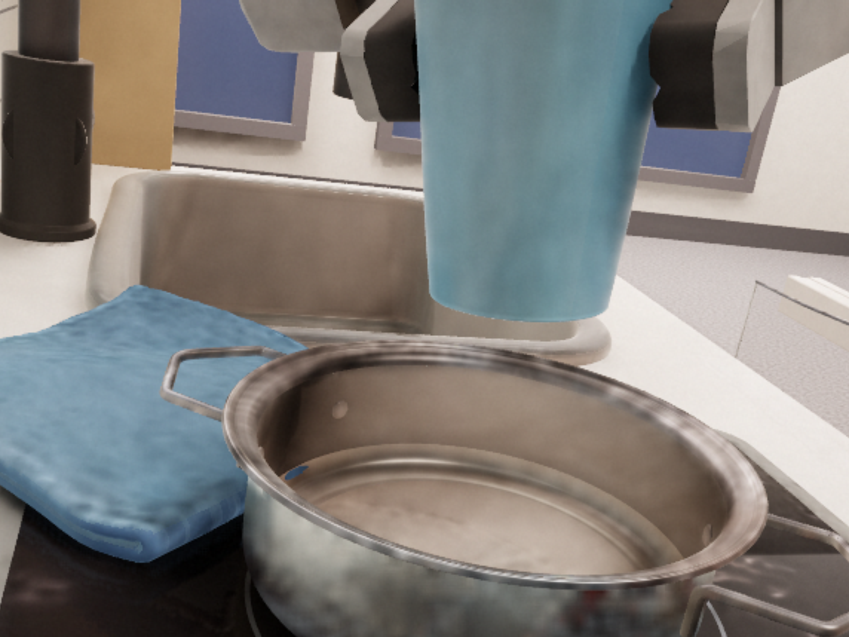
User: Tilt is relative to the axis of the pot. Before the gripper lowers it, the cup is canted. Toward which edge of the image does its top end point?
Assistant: Left
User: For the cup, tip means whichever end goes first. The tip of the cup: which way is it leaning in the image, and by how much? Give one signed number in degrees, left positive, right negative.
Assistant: -6°
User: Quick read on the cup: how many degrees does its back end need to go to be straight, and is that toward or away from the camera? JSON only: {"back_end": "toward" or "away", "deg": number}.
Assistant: {"back_end": "toward", "deg": 2}
